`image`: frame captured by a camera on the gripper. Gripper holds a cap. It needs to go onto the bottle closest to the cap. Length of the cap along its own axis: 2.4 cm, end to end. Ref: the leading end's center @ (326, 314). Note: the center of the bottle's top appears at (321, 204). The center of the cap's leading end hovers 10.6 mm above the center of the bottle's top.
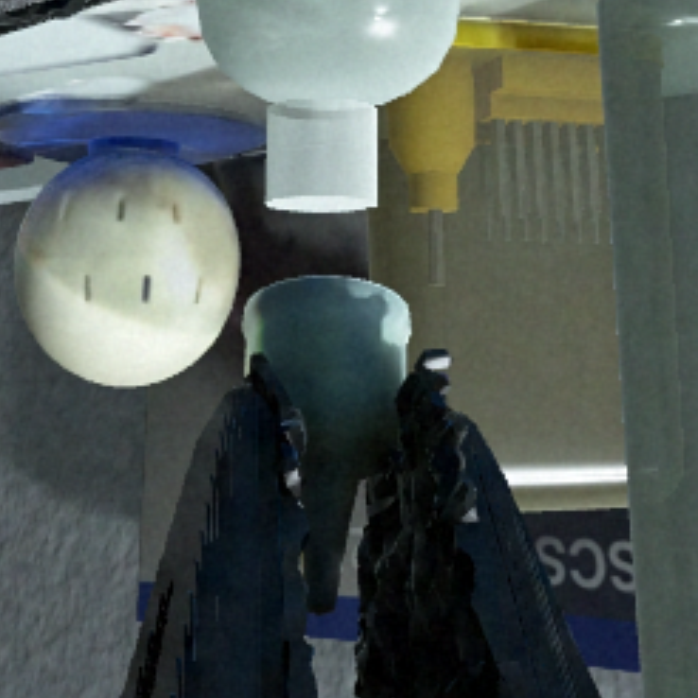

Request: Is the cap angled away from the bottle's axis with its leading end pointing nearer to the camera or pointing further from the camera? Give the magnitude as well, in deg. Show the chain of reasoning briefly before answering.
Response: If it were straight, the cap would be seen about 87° from end-on
It's seen about 65° from end-on
Its back end leans 87 - 65 = 22° nearer to the camera, so its leading end points further from the camera
Final answer: further, 22°

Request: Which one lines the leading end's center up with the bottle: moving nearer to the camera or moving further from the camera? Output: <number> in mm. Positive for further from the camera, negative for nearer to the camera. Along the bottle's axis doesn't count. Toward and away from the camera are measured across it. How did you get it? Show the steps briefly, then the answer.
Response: Leading end at (326, 314), bottle at (321, 204)
Gap along the axis ≈ 10.6 mm
Pushed straight on, it lands at (326, 193)
Its miss has a component of 10.7 px nearer to the camera
Scale that way ≈ 1.51 px/mm
Offset = 10.7 / 1.51 = 7.1 mm
Final answer: +7.1

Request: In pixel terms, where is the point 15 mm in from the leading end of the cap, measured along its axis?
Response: (323, 490)

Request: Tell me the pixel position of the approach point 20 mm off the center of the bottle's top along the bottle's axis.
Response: (321, 428)
